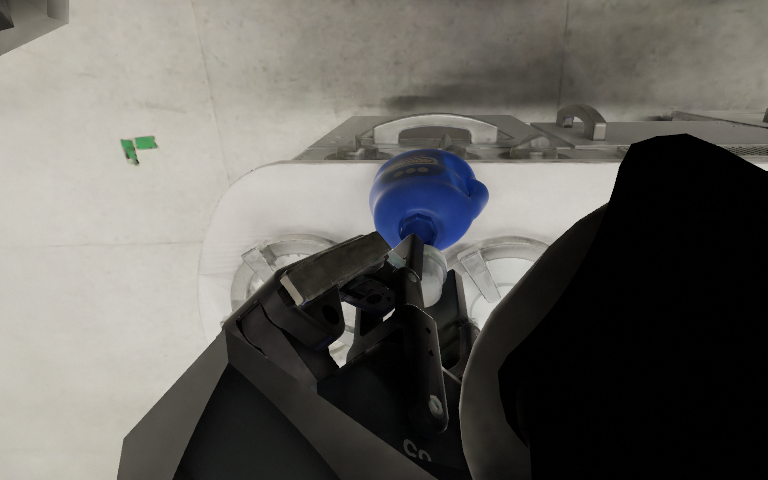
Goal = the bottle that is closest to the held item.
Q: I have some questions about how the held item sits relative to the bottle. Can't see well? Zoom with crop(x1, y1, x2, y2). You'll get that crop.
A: crop(380, 200, 500, 320)
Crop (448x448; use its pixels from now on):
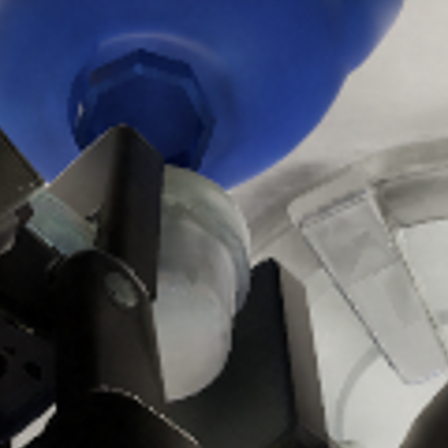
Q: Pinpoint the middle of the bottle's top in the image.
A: x=144, y=131
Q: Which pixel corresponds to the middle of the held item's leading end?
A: x=158, y=240
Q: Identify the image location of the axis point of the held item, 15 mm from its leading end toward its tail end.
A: x=155, y=304
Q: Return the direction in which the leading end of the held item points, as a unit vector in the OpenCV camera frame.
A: [0.10, -0.50, 0.86]
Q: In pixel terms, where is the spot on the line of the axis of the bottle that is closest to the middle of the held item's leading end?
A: x=143, y=160
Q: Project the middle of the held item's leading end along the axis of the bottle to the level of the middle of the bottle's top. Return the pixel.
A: x=157, y=207
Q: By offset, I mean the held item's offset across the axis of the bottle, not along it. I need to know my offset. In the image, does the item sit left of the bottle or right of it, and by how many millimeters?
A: Right of it, 2.0 mm
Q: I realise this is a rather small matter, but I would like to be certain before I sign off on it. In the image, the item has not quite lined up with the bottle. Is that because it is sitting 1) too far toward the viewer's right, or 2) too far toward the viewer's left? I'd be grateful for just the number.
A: 1
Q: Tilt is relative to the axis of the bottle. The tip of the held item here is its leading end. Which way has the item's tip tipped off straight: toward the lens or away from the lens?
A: Toward the lens, by 7.5°.
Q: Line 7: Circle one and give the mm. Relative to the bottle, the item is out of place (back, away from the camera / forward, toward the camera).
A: Back, away from the camera, 11.8 mm
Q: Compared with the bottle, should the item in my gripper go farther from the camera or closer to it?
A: It should go closer to the camera.
